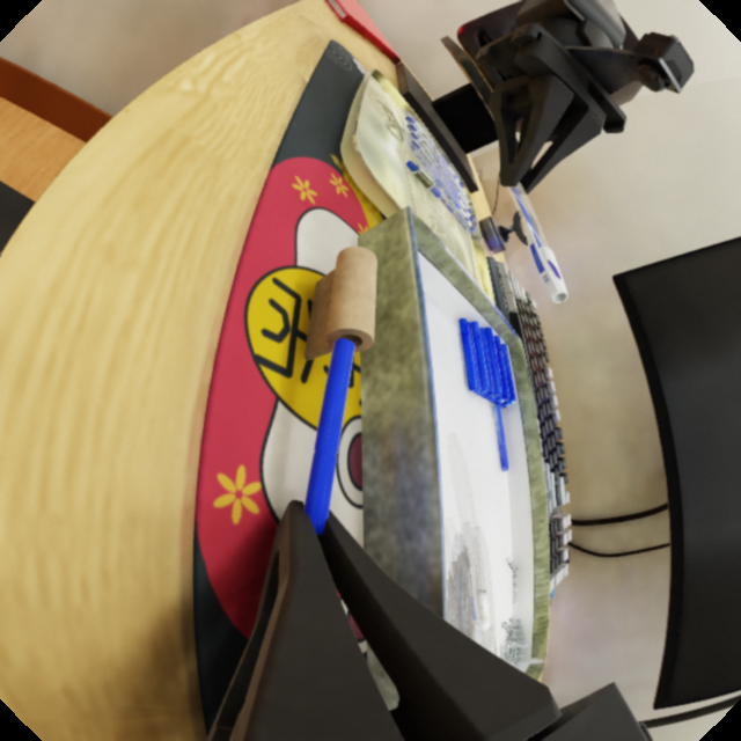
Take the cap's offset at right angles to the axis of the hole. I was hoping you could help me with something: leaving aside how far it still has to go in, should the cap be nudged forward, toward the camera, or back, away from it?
back
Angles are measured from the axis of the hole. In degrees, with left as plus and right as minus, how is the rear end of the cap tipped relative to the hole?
+4.9°
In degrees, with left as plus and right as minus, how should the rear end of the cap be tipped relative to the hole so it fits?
-4.9°
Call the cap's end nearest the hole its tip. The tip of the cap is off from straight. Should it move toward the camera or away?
away
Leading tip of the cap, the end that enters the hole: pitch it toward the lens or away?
Away
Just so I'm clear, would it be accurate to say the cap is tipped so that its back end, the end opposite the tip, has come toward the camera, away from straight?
No
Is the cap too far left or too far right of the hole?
left
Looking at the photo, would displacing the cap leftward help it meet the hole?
No
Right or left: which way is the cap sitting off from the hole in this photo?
left
